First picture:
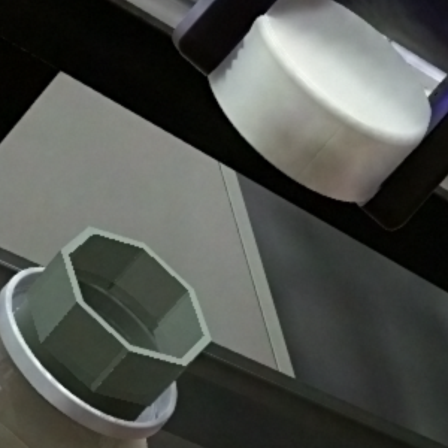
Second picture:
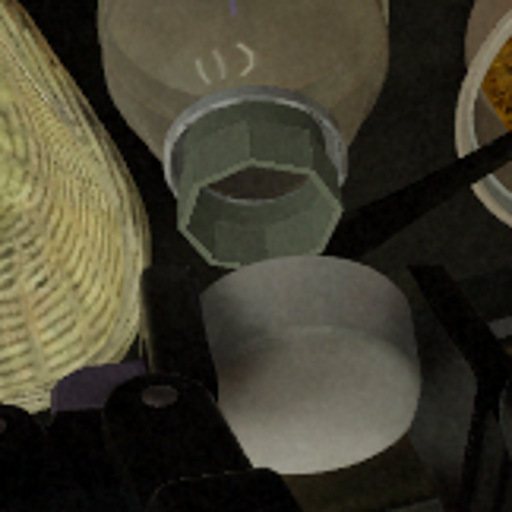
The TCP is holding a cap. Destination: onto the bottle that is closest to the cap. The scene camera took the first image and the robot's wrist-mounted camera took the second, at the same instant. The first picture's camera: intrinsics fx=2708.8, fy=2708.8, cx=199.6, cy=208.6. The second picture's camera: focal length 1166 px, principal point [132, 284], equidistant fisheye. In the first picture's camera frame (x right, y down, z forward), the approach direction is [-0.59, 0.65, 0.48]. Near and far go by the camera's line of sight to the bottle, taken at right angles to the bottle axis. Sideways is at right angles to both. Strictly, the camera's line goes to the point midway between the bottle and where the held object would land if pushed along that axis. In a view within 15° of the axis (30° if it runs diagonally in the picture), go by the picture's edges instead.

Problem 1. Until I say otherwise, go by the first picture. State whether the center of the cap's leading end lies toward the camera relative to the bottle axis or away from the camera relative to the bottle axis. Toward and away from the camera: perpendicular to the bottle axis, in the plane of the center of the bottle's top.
Away
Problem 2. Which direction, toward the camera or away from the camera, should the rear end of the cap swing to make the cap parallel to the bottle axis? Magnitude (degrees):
Toward, 0.9°
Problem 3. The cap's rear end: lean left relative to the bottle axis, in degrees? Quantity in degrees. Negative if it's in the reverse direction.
+1.2
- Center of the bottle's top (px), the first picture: [138, 295]
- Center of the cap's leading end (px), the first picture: [294, 121]
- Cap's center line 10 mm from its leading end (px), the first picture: [333, 77]
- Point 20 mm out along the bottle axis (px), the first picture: [212, 212]
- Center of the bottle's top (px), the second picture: [261, 219]
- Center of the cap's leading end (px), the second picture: [297, 334]
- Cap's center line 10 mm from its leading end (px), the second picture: [302, 389]
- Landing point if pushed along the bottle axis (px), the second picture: [277, 169]
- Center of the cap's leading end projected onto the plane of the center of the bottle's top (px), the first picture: [164, 266]
